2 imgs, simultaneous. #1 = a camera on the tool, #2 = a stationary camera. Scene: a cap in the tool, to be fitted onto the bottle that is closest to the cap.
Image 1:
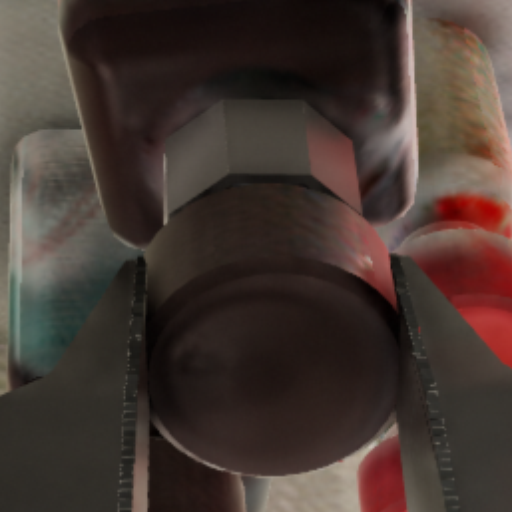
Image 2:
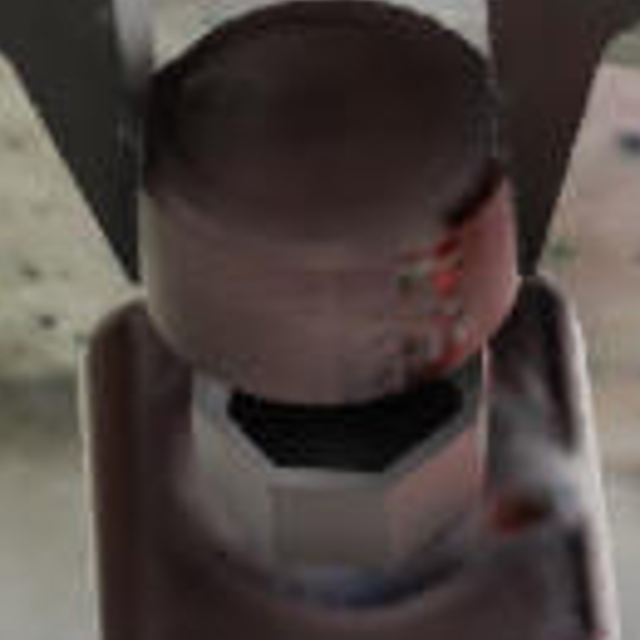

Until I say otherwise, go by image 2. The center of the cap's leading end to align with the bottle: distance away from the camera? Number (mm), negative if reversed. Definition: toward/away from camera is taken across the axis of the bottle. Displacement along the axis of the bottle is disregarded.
-2.2
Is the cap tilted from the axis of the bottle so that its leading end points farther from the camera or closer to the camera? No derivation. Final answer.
Closer
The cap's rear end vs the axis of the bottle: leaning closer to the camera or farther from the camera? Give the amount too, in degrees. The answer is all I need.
14° farther
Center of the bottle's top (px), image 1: (263, 243)
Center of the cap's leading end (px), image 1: (266, 292)
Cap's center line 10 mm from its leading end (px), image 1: (270, 348)
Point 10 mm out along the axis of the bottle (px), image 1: (269, 312)
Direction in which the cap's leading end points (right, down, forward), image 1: [-0.06, -0.58, 0.81]
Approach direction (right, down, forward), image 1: [-0.08, -0.76, 0.65]
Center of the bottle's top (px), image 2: (340, 362)
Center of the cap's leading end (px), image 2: (331, 271)
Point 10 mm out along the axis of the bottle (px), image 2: (334, 290)
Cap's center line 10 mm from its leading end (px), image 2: (324, 170)
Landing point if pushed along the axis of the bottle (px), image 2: (336, 336)
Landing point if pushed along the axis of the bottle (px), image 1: (260, 229)
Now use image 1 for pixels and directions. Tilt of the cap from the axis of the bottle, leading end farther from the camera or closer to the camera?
Farther
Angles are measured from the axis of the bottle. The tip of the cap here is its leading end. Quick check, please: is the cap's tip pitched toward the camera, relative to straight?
No
